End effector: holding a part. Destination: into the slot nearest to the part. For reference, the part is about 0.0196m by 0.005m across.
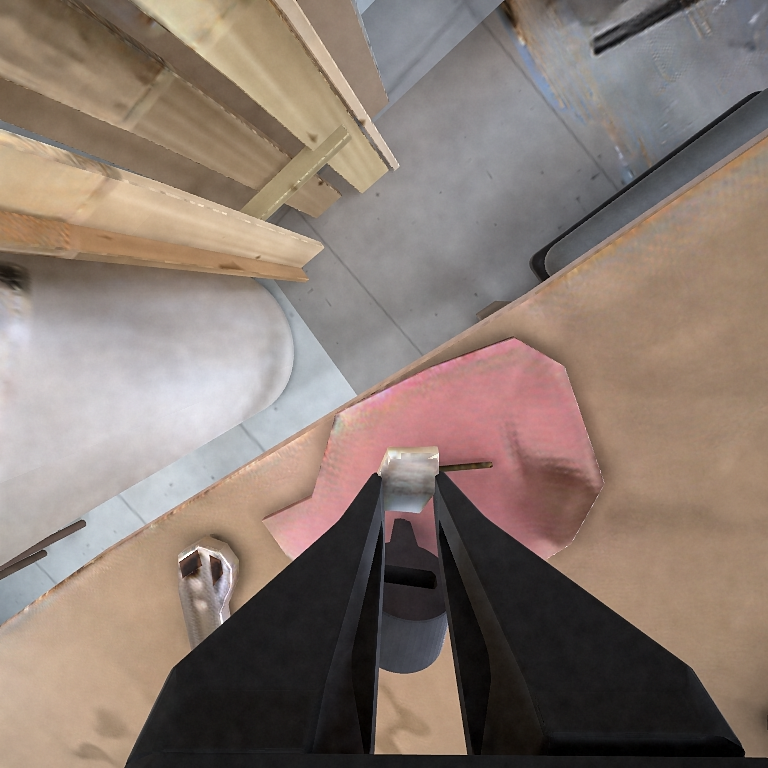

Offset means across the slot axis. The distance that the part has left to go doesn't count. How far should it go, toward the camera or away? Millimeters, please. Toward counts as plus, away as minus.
-8.5 mm
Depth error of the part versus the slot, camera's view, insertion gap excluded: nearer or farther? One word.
nearer
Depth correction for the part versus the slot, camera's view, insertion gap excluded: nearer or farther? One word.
farther
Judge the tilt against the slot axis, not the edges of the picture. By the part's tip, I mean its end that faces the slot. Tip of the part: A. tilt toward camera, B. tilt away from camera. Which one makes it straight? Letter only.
A
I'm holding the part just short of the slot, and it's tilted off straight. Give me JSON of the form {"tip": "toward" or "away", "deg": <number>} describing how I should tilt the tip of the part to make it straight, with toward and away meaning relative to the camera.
{"tip": "toward", "deg": 18.2}
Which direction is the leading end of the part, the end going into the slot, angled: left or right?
left
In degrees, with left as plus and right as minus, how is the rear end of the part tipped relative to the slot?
-2.4°
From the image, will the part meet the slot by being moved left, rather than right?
No
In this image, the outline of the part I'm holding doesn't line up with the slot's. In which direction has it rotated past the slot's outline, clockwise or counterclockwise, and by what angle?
Counterclockwise, 3.9°.
